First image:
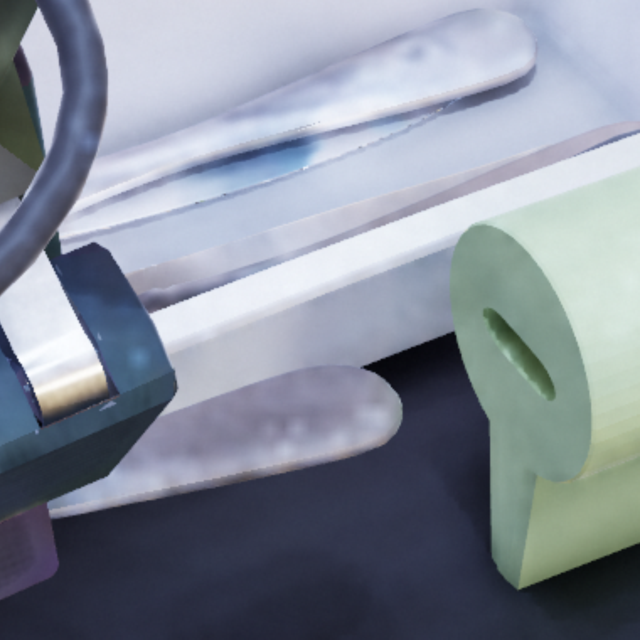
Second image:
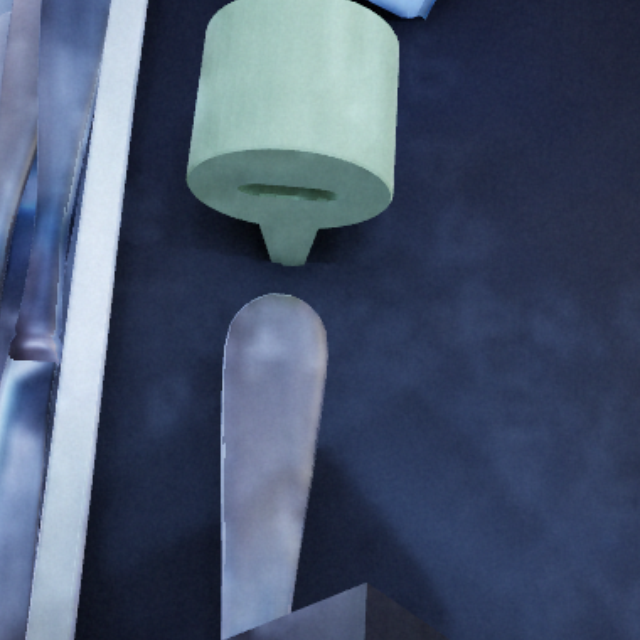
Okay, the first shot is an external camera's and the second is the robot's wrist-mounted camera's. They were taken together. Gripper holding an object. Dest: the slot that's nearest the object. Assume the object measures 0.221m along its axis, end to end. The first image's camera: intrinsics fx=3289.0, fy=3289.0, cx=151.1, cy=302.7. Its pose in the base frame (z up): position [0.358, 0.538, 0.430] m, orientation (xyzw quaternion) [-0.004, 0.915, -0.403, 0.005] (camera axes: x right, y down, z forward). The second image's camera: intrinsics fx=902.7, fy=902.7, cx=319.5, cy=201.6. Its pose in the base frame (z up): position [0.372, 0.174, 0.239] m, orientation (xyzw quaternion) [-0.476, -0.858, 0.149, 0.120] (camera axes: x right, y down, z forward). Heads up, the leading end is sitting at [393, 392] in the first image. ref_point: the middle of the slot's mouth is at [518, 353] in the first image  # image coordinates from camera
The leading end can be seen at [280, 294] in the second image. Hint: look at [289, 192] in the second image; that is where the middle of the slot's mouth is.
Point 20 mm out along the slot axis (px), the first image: [414, 391]
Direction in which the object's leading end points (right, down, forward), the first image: [0.89, -0.23, 0.40]
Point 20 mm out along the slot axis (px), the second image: [281, 278]
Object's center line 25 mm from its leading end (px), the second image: [271, 411]
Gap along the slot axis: 24.0 mm
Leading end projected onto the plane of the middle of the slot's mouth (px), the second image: [290, 190]
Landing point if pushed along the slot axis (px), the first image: [519, 347]

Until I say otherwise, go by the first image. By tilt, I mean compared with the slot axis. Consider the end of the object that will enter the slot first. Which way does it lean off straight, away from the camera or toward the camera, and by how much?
Away from the camera, 5.0°

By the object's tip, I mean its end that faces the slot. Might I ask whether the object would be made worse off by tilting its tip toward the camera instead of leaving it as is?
No

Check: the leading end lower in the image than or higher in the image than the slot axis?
Higher

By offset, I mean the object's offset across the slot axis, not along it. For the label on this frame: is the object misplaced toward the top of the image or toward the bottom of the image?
Top

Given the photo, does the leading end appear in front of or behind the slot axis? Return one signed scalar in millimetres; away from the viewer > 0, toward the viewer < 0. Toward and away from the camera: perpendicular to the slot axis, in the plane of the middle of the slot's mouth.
-1.2

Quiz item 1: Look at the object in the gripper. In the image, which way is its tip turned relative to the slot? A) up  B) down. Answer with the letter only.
B

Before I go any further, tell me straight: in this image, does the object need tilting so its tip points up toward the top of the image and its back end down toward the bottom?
Yes
